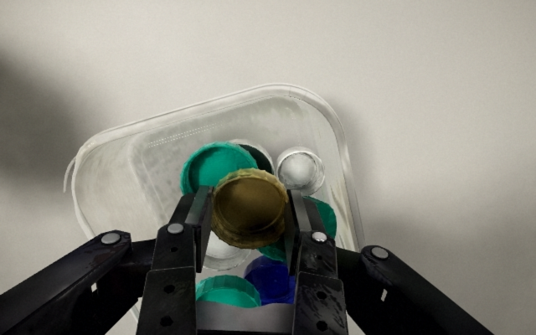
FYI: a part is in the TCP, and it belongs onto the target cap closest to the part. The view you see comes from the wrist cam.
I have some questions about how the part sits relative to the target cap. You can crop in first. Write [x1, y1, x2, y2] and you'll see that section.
[150, 100, 380, 330]
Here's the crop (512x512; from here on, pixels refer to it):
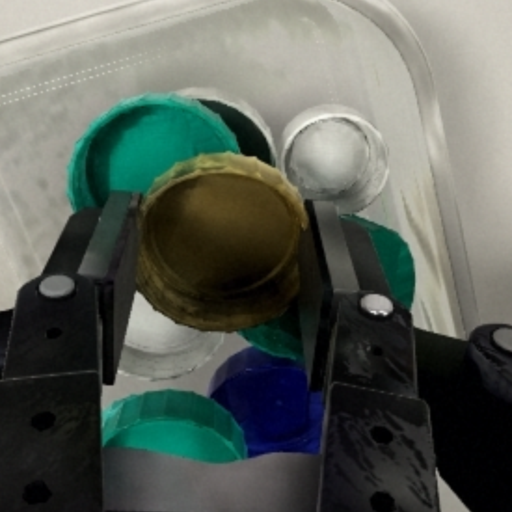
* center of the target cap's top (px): x=156, y=187
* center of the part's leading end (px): x=223, y=229
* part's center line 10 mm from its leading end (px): x=222, y=252
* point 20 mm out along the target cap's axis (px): x=143, y=224
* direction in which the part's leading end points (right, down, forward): [-0.04, -0.36, 0.93]
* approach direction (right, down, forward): [-0.04, -0.31, 0.95]
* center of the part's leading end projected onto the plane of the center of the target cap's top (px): x=223, y=226
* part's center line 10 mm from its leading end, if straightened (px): x=222, y=249
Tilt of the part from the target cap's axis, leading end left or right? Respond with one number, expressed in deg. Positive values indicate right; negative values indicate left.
-1
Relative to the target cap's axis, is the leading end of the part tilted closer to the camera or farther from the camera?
closer
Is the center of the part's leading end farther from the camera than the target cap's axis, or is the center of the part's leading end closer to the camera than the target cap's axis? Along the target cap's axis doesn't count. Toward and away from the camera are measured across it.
farther
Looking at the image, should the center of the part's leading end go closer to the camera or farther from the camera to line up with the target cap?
closer
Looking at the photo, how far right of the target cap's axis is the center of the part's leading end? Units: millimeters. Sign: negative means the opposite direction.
16.6
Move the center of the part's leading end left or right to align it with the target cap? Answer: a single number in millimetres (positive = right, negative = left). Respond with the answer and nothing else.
-16.6
